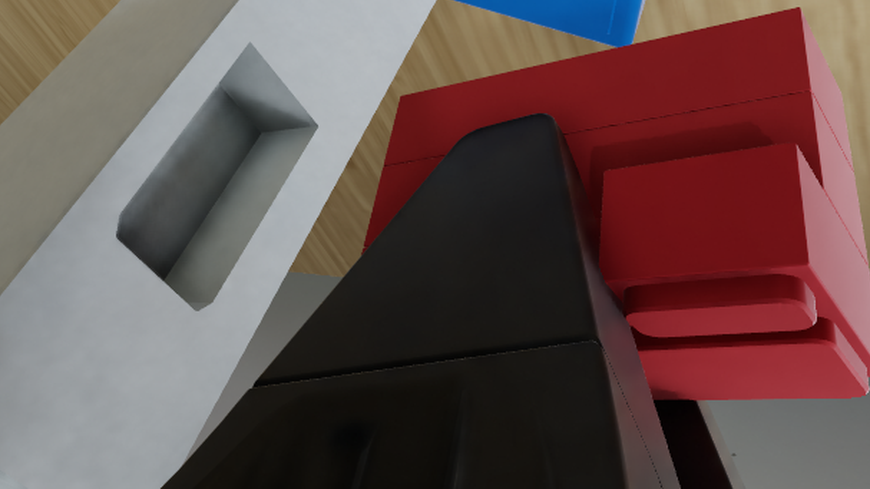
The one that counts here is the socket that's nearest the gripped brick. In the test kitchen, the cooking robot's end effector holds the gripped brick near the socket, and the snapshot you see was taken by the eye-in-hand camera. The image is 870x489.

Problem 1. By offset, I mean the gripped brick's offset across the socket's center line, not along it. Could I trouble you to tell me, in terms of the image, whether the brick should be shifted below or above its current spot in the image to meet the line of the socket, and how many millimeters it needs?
Above, 10 mm

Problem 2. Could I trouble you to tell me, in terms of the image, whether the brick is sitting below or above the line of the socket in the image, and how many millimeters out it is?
Below, 10 mm

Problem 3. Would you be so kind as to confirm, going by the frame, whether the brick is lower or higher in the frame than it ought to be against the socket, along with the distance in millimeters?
Lower, 10 mm

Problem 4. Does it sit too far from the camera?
No.

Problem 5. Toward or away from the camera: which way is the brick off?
Toward the camera

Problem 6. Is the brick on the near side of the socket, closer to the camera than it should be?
Yes

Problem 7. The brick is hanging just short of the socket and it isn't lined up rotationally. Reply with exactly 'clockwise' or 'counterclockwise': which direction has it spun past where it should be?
counterclockwise

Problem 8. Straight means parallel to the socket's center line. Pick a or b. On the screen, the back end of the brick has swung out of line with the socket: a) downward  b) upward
b

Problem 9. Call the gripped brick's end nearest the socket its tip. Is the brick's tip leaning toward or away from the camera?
It's leaning toward the camera.

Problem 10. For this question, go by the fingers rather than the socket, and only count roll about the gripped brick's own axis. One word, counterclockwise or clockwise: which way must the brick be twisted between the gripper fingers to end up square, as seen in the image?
clockwise

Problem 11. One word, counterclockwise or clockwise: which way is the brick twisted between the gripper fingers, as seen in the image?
counterclockwise
